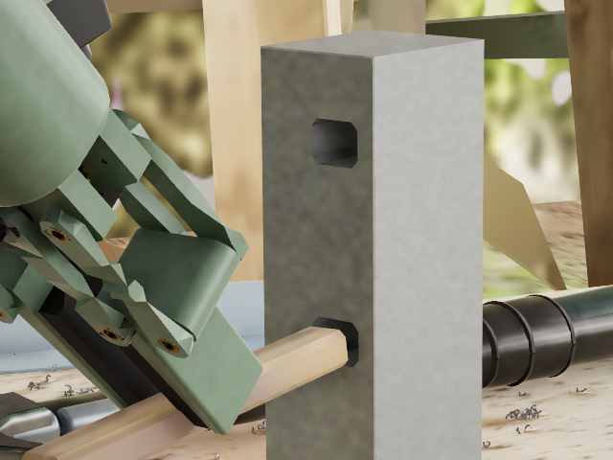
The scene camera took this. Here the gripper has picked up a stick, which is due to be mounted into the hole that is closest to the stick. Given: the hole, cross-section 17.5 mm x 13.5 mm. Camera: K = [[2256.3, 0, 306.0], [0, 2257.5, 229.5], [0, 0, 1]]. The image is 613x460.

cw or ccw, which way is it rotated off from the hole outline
ccw
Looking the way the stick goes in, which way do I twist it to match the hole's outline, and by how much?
Clockwise, 3°
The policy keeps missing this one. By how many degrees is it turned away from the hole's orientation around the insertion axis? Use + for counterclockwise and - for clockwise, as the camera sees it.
3°
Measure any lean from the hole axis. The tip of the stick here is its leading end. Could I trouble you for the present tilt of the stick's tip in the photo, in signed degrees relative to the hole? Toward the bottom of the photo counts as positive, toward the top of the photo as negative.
-5°
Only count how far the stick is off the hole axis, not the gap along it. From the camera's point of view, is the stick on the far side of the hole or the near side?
The near side
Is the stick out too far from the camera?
No
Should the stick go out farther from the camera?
Yes
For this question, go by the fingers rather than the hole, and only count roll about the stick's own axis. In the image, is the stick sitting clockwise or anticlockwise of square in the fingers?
anticlockwise
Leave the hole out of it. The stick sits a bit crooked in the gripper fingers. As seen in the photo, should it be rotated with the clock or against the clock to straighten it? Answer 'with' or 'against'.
with
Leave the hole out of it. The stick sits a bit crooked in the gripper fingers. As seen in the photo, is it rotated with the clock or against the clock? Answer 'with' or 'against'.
against
